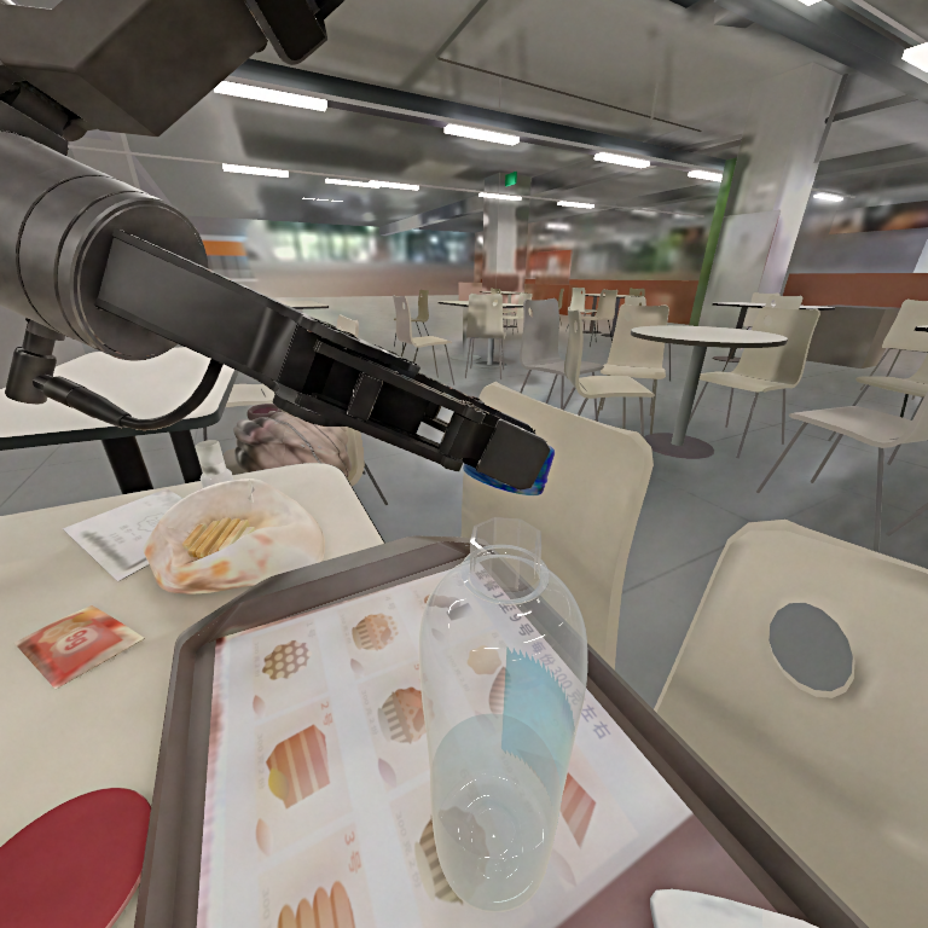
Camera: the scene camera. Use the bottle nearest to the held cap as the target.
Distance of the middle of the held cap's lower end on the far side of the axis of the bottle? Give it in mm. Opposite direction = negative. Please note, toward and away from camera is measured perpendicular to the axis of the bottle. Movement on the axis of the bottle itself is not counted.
17

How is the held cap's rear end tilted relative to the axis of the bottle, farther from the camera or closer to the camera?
farther

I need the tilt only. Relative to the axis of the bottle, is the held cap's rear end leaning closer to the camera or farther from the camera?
farther

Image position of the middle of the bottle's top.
(506, 536)

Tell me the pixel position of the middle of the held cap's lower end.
(502, 480)

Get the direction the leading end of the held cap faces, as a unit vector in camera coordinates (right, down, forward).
[-0.27, 0.94, 0.20]

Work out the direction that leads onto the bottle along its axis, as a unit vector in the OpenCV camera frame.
[0.00, 0.91, 0.42]

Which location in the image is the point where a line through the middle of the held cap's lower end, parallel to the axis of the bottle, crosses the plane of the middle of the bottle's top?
(501, 511)

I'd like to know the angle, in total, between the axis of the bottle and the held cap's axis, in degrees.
20.1 degrees
